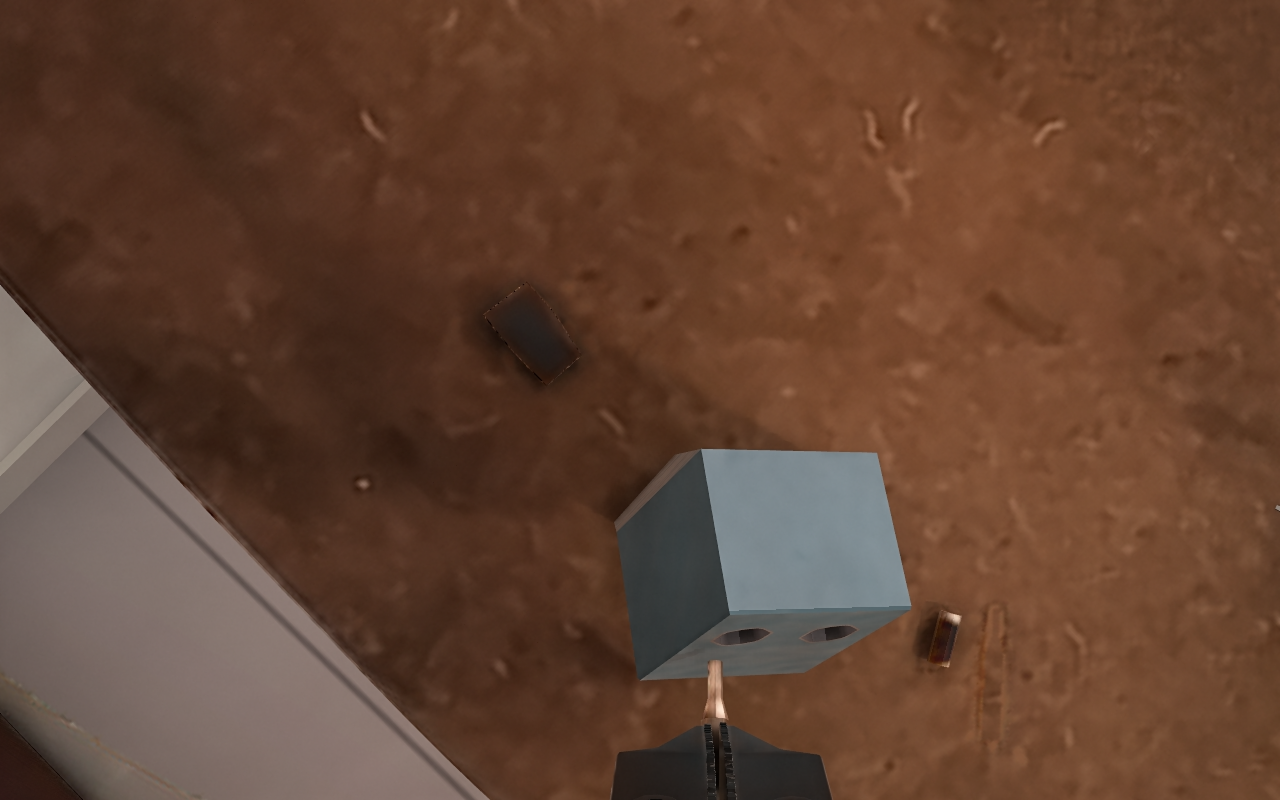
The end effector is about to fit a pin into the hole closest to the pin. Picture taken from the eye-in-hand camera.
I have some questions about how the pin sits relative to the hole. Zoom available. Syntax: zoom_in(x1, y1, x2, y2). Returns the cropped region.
zoom_in(590, 580, 800, 790)
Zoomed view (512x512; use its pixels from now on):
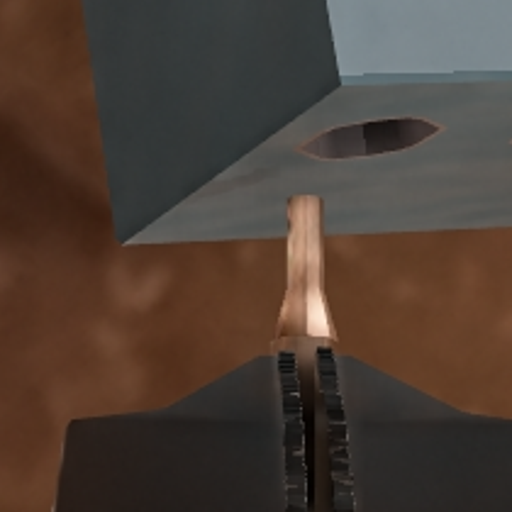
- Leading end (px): [305, 199]
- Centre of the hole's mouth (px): [370, 138]
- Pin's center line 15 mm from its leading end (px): [304, 427]
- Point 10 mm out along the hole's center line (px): [396, 287]
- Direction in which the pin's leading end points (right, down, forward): [0.02, -0.91, 0.41]
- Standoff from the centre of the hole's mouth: 0.27 cm
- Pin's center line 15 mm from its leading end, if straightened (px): [342, 425]
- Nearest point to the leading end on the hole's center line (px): [377, 178]
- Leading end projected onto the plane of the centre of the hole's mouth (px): [298, 160]

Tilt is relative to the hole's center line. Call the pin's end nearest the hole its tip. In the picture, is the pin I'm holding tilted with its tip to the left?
No

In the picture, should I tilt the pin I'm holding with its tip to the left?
Yes

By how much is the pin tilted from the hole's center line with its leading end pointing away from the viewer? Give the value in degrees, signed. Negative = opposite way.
1

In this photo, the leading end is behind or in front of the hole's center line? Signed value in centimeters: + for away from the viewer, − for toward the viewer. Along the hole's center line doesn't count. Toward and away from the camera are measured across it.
0.25

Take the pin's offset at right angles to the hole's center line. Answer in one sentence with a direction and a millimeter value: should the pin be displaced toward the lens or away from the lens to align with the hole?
It should be displaced 2.5 mm toward the lens.

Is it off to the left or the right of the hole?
left

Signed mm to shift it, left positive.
-4.9 mm
